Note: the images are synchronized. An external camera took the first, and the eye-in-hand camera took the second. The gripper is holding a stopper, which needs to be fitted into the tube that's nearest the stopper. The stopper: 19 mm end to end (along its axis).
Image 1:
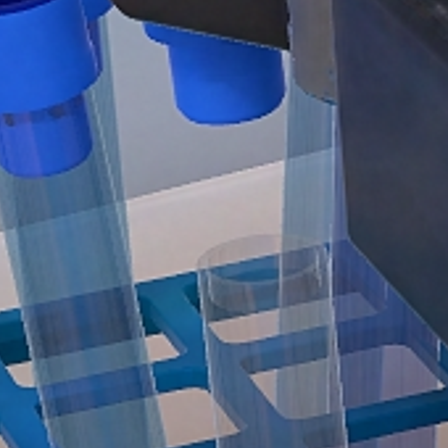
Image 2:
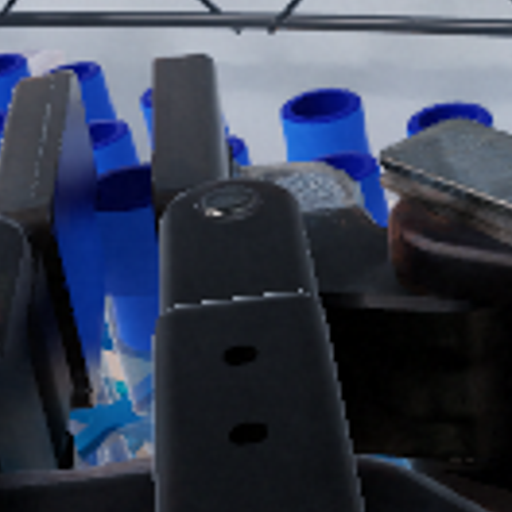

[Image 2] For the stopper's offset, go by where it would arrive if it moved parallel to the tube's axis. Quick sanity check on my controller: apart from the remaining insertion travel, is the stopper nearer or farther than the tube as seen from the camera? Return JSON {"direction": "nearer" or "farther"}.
{"direction": "farther"}
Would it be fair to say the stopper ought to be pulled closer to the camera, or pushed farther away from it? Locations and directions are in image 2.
pulled
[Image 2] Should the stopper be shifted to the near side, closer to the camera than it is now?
Yes
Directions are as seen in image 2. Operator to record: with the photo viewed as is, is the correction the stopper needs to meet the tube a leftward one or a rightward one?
Leftward
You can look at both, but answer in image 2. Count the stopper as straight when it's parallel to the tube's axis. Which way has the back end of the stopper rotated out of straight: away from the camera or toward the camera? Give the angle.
Away from the camera, 1.6°
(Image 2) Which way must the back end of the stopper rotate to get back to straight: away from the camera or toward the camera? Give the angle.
Toward the camera, 1.6°
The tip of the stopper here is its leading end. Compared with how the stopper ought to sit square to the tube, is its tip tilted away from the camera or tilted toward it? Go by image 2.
Toward it
